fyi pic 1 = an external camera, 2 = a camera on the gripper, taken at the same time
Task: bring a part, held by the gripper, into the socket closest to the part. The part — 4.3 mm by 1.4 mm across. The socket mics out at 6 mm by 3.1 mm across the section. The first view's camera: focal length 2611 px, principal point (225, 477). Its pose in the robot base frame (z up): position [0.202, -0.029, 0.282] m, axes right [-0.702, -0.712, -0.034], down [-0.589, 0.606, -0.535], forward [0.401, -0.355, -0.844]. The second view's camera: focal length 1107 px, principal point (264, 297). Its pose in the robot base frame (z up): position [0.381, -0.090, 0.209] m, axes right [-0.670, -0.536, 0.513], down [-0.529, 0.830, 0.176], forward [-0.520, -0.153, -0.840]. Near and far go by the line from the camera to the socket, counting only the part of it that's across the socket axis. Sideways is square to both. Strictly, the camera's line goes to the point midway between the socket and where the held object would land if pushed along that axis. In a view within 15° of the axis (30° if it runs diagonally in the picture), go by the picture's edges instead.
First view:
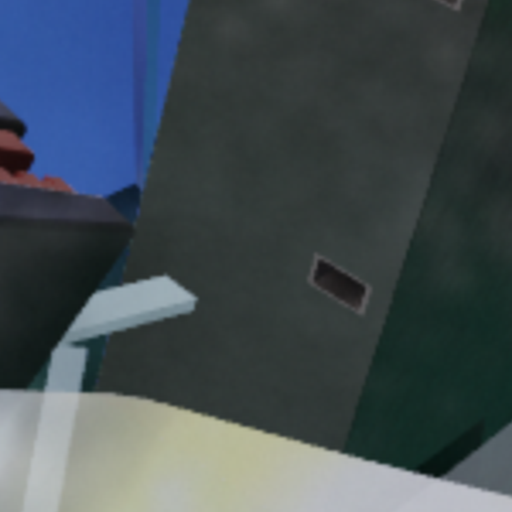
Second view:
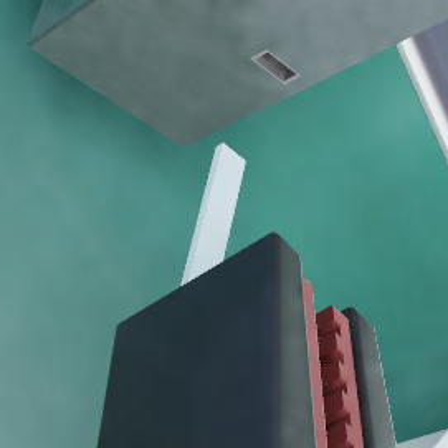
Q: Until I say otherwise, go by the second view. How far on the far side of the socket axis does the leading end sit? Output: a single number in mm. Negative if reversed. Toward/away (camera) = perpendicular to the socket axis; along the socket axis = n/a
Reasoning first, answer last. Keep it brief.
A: The second view: leading end at (230, 154), socket at (275, 67)
The first view: leading end at (178, 293), socket at (339, 284)
Let g be the gap along the axis, d the offset away from the second view's camera, and s the offset to the right in the second view
s ≈ -3.0 mm
In the second view it looks 12.7 mm out along the axis: 0.8 g + 0.59 d + 0.01 s = 12.7
In the first view it looks -7.5 mm across the axis (down is positive): 0.92 d + 0.4 s = -7.5
Solving: g = 21.0 mm, d = -6.8 mm
Answer: -6.8
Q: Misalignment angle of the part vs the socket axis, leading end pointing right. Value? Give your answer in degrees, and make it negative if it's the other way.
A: -1
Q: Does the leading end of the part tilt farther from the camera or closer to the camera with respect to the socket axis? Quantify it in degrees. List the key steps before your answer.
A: Leading end at (230, 154)
10 mm back along its center line: (217, 209)
If it were straight, that would be at (213, 217)
The difference has a component of 7.2 px closer to the camera
At about 3.67 px/mm, that's 7.2 / 3.67 = 2.0 mm
Its tail end leans asin(2.0 / 10) = 12° that way, so its leading end points farther from the camera
Answer: Farther, 12 degrees
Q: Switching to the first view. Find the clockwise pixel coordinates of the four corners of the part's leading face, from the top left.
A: (165, 275), (197, 298), (192, 310), (160, 287)
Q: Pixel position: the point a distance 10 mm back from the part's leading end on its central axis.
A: (112, 309)
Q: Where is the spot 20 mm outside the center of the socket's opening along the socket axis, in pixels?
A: (224, 356)
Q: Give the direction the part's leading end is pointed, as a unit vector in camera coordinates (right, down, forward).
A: [0.61, -0.21, 0.77]
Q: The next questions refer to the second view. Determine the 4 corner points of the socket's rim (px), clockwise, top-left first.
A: (254, 59), (267, 52), (297, 74), (283, 81)
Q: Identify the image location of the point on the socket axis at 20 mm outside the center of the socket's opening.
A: (246, 179)
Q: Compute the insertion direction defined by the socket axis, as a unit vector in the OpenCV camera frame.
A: [0.21, -0.88, 0.42]
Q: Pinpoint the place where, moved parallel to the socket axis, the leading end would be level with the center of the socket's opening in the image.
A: (263, 33)
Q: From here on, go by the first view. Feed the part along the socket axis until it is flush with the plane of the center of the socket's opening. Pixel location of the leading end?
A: (301, 221)
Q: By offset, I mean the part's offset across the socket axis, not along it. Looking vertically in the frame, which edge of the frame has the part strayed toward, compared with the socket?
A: The top edge
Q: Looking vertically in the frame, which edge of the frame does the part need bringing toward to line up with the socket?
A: The bottom edge
